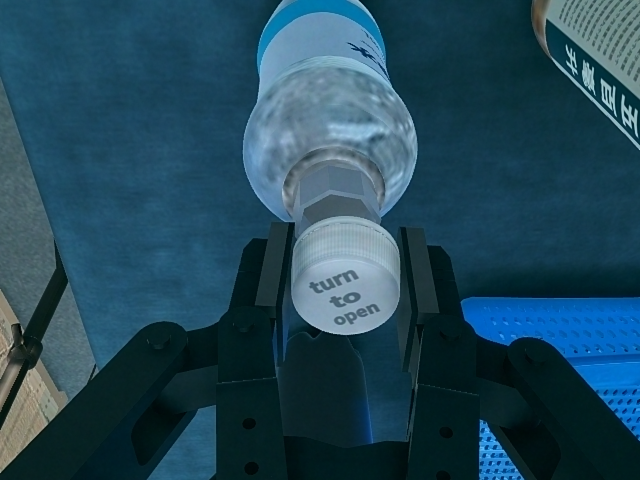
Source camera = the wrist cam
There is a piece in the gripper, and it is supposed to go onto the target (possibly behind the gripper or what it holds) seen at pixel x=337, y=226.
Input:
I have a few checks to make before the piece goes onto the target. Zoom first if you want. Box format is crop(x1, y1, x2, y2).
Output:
crop(220, 130, 440, 350)
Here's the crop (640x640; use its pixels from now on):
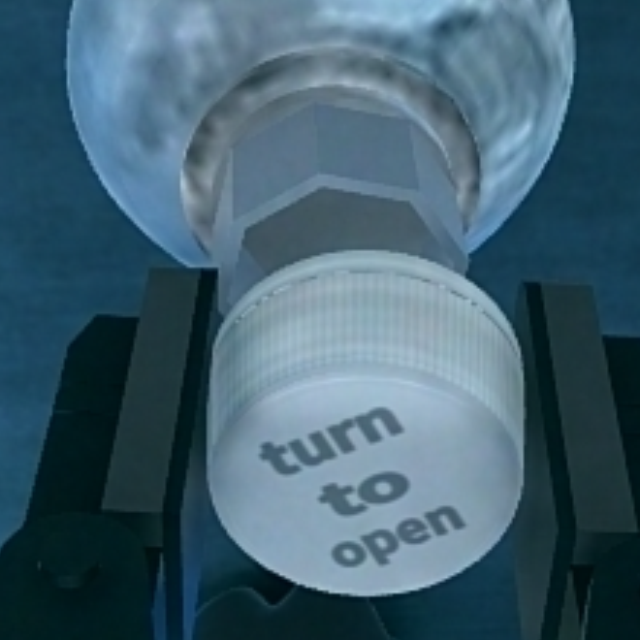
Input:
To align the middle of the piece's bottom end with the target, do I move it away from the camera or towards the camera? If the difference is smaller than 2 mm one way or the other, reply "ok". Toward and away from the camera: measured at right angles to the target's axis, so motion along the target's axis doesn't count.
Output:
towards
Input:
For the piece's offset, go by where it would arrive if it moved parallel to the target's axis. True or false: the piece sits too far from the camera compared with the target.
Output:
True
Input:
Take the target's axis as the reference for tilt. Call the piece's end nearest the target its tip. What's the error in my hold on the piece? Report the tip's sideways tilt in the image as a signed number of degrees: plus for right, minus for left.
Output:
4°
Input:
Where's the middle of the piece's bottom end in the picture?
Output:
[365, 376]
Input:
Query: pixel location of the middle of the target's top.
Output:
[341, 281]
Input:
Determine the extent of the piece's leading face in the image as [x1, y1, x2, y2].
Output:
[210, 248, 522, 491]
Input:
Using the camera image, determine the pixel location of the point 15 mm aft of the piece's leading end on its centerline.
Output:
[364, 477]
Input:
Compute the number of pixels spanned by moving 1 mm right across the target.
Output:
10.1
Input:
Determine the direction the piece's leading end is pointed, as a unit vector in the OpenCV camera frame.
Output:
[0.04, -0.60, 0.80]
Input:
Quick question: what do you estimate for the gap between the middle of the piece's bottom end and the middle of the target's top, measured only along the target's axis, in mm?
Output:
5 mm
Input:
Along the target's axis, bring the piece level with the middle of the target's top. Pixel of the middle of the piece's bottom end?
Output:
[362, 347]
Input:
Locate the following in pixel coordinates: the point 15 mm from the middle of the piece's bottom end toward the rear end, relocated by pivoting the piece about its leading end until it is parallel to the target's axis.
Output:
[376, 476]
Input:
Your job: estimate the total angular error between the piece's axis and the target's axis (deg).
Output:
4°
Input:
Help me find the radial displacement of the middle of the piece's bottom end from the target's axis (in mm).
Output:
9 mm
